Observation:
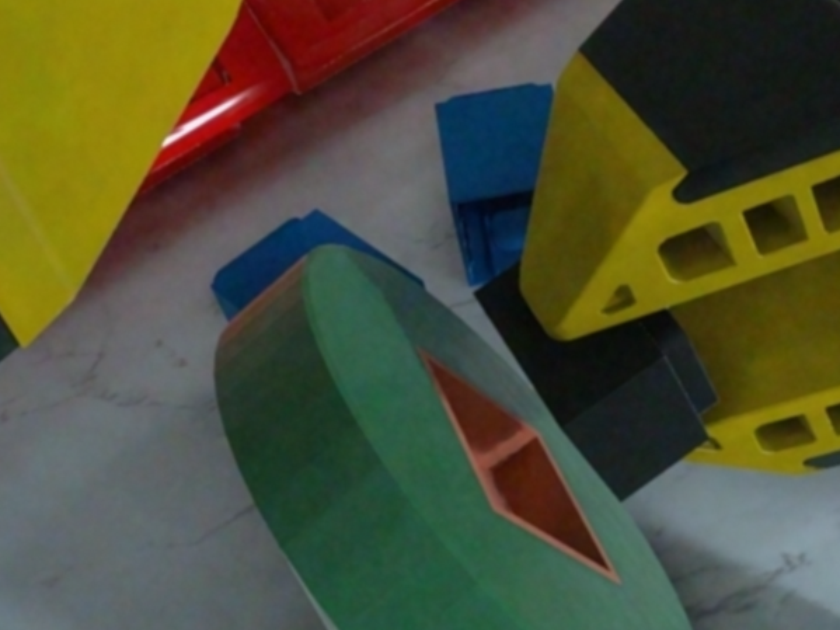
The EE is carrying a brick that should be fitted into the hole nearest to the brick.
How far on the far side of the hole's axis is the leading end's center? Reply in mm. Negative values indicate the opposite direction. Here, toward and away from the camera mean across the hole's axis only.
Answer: 0.4
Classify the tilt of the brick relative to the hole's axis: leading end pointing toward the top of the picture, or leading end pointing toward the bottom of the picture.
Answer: Up
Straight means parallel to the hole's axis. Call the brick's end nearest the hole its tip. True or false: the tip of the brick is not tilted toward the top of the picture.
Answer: False
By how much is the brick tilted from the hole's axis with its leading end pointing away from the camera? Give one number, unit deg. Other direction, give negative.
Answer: -9
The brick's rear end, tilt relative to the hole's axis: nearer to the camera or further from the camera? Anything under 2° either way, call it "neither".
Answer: Further
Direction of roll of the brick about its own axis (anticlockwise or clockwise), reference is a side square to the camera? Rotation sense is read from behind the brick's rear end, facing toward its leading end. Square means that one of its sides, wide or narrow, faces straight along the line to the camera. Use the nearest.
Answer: Clockwise
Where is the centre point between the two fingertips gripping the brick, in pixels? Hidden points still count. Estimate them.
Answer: [560, 384]
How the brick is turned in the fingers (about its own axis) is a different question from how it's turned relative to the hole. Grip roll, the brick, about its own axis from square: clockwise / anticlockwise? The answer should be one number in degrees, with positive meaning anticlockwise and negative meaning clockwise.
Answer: 7
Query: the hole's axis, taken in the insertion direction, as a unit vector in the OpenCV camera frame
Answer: [-0.76, 0.65, 0.08]
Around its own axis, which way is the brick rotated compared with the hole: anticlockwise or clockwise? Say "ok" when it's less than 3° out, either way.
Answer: Anticlockwise
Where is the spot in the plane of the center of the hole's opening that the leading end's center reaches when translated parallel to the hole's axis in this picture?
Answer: [499, 440]
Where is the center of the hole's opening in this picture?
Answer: [519, 465]
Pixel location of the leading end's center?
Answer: [547, 399]
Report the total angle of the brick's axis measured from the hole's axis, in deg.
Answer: 11
